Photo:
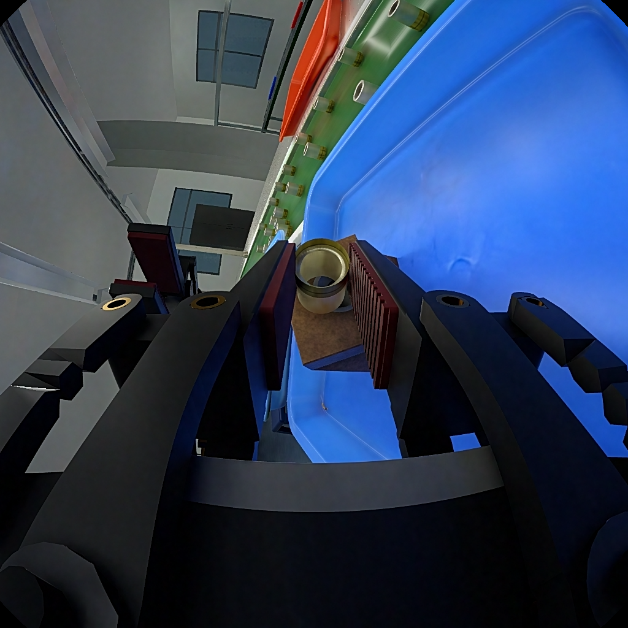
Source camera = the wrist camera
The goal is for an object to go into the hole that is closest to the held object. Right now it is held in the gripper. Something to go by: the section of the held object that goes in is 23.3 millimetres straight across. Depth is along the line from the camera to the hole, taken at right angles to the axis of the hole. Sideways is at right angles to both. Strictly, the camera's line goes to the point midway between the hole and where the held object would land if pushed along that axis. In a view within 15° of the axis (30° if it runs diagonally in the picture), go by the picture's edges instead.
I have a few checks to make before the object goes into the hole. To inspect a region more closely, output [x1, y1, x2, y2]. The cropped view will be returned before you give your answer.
[260, 240, 400, 380]
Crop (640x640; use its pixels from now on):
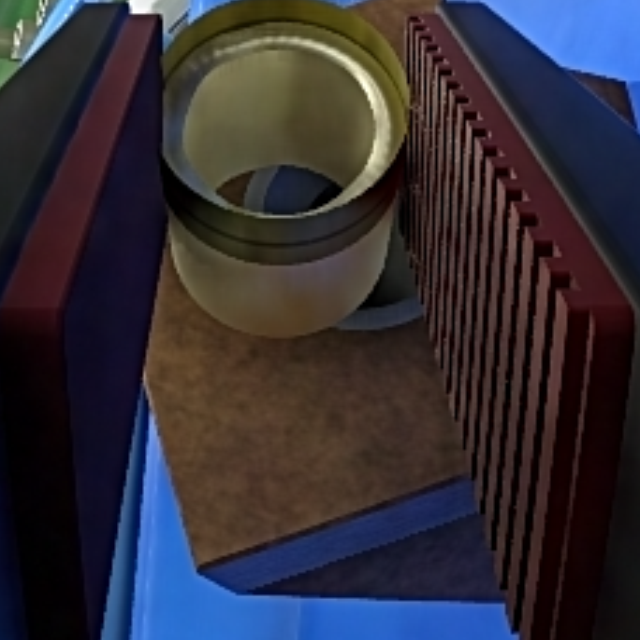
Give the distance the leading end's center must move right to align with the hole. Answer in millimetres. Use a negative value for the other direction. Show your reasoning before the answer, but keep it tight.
Leading end at [279, 237], hole at [366, 208]
Gap along the axis ≈ 6.5 mm
Pushed straight in, it lands at [292, 259]
Its miss has a component of 88.9 px left
Scale that way ≈ 8.88 px/mm
Offset = 88.9 / 8.88 = 10.0 mm
Final answer: +10.0
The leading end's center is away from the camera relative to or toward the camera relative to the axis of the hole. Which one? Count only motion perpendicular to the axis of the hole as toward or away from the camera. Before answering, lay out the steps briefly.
Leading end at [279, 237], hole at [366, 208]
Gap along the axis ≈ 6.5 mm
Pushed straight in, it lands at [292, 259]
Its miss has a component of 12.7 px toward the camera
Scale that way ≈ 8.01 px/mm
Offset = 12.7 / 8.01 = 1.6 mm
Final answer: Toward
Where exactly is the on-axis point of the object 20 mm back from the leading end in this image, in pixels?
[279, 152]
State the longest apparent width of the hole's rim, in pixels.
213
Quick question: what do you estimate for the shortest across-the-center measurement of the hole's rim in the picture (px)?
190
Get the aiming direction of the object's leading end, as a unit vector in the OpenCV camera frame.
[0.02, 0.34, 0.94]
